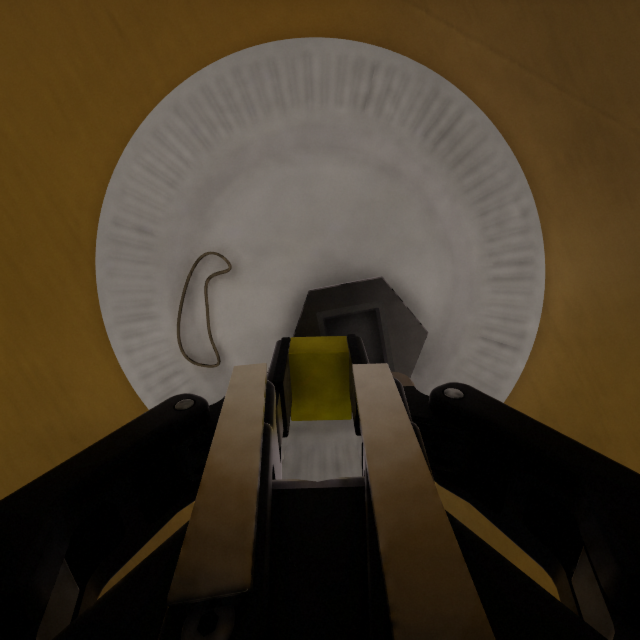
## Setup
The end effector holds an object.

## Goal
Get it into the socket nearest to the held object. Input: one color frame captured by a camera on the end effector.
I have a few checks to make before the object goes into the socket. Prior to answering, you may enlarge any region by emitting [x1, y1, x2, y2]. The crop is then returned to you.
[150, 230, 410, 490]
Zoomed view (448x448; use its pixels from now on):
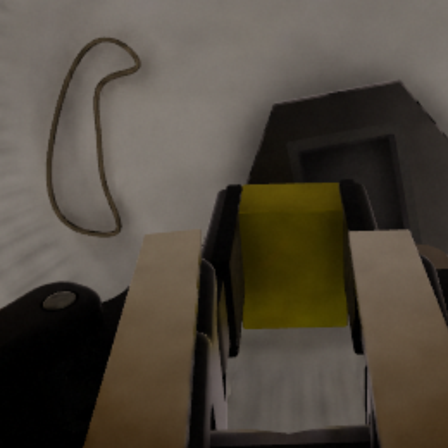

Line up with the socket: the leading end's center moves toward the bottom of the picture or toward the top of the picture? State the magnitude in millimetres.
7 mm up

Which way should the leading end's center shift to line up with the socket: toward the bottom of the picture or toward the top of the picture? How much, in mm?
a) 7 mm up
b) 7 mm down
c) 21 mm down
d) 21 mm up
a

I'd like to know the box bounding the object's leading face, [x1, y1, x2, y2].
[241, 181, 342, 290]

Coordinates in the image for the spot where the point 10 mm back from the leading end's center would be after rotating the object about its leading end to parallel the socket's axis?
(293, 249)

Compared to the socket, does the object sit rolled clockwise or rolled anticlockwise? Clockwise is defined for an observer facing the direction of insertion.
clockwise

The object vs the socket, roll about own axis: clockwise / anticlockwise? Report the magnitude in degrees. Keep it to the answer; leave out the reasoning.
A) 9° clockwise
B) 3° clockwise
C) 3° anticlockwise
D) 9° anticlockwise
A

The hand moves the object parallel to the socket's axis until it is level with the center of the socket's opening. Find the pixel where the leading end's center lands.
(292, 223)

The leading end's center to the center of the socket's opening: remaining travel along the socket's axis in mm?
Can't tell exactly when looking along the axis: probably 3 to 20 mm. A look from the side would settle it.

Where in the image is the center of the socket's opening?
(356, 200)

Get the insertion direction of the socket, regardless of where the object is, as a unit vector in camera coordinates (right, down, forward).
[-0.01, -0.12, 0.99]

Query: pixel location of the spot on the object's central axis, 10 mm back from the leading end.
(293, 257)

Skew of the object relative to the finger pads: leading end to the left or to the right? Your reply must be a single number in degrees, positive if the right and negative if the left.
0

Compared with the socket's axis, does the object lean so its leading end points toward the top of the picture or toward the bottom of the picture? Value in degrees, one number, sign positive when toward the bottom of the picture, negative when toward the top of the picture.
-12

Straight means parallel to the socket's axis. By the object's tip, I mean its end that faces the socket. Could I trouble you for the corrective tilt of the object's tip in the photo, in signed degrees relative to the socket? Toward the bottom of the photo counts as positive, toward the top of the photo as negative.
+12°
